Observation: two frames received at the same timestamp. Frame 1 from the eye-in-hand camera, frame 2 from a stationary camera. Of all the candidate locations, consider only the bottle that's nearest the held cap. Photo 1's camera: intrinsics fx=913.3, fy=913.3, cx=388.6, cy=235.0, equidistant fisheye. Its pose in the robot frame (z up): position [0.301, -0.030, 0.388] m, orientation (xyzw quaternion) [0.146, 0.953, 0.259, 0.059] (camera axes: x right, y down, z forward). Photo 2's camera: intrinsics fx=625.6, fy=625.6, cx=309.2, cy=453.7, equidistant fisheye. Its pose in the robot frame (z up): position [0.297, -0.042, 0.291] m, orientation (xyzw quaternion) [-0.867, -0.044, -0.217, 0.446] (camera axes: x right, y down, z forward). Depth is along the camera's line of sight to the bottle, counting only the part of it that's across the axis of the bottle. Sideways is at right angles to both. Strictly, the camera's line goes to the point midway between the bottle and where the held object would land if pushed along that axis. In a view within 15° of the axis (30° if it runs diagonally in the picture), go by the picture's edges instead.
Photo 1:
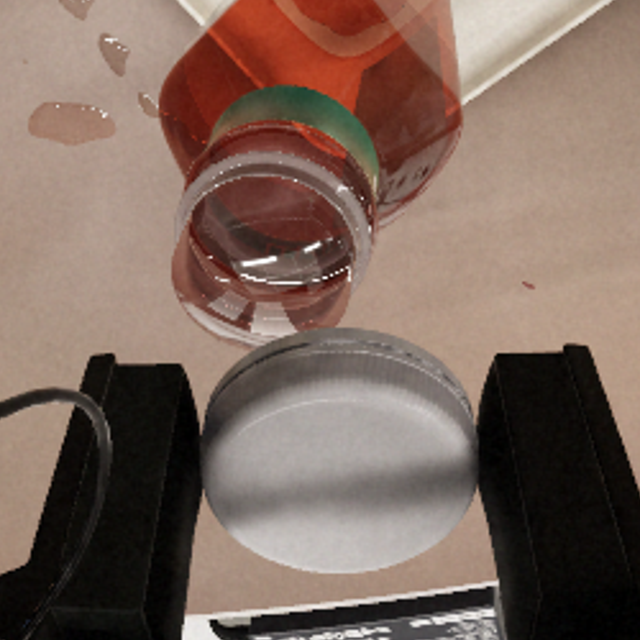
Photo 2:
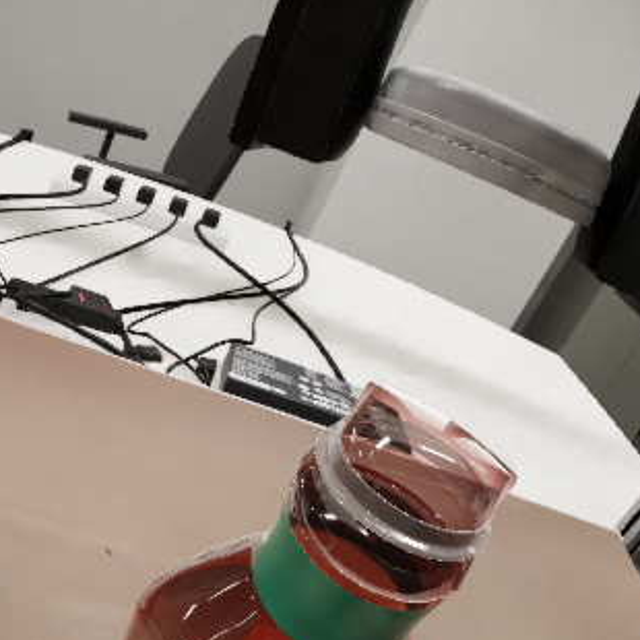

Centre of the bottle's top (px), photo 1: [259, 282]
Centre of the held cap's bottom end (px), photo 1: [339, 435]
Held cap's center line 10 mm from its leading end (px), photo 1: [340, 483]
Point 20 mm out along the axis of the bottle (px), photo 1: [242, 346]
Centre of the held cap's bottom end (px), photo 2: [478, 172]
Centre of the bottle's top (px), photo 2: [443, 430]
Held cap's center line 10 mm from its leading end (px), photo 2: [501, 119]
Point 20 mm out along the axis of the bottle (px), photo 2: [497, 346]
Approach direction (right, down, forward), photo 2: [-0.42, 0.75, 0.51]
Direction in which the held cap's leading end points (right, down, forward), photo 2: [-0.33, 0.79, 0.52]
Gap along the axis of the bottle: 45.7 mm
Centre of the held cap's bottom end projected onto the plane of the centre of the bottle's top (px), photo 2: [355, 393]
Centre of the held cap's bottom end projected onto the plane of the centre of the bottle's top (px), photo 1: [358, 268]
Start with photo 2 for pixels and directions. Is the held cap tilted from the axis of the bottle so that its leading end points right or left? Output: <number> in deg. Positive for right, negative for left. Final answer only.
+5
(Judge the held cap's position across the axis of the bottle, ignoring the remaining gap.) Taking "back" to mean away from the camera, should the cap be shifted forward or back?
back
